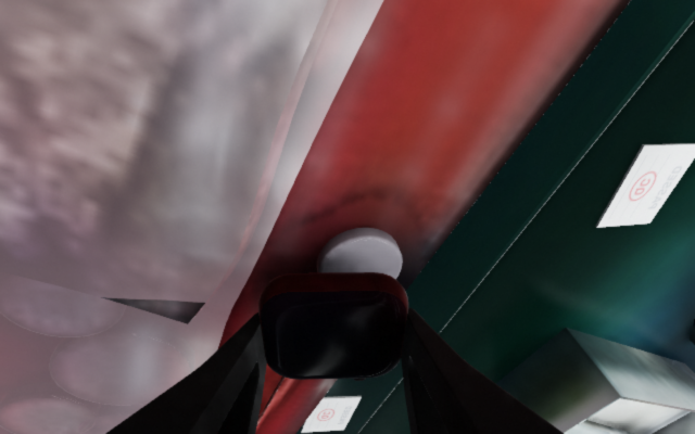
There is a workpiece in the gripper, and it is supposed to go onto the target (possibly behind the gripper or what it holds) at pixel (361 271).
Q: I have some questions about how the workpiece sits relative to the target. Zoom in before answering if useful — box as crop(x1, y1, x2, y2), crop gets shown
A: crop(210, 140, 470, 400)
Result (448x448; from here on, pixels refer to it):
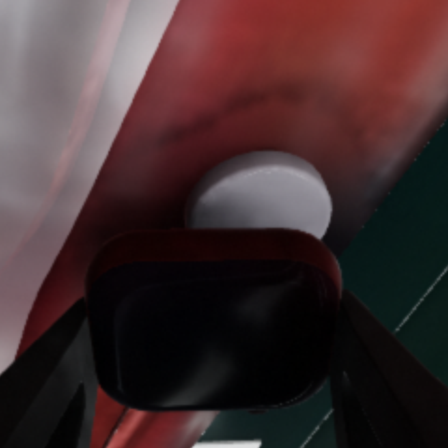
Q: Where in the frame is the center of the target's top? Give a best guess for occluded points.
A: (261, 225)
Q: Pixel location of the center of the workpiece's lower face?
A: (213, 297)
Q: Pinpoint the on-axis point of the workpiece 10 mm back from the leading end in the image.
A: (213, 340)
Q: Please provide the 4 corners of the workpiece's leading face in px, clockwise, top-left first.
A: (97, 223), (328, 221), (311, 360), (114, 363)
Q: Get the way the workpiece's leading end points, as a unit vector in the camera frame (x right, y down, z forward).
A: [-0.04, -0.52, 0.86]
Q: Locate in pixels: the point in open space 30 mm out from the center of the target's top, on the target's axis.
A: (299, 355)
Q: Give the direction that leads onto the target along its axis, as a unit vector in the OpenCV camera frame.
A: [-0.18, -0.58, 0.79]
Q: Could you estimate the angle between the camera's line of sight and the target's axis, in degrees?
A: 46
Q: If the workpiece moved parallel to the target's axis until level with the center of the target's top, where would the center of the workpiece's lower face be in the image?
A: (204, 250)
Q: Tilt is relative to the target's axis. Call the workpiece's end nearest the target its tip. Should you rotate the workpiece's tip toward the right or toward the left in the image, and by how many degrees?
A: Toward the left, 7°
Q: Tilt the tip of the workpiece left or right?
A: Left
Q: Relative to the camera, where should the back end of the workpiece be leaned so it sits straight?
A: Away from the camera
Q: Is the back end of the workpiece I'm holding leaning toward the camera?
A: Yes.
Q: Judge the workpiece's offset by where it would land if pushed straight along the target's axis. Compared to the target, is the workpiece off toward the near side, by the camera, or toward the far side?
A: Toward the far side, 3.0 mm.
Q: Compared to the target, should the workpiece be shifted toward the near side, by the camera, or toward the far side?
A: Toward the near side, 3.0 mm.
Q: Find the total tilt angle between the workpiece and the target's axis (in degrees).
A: 10
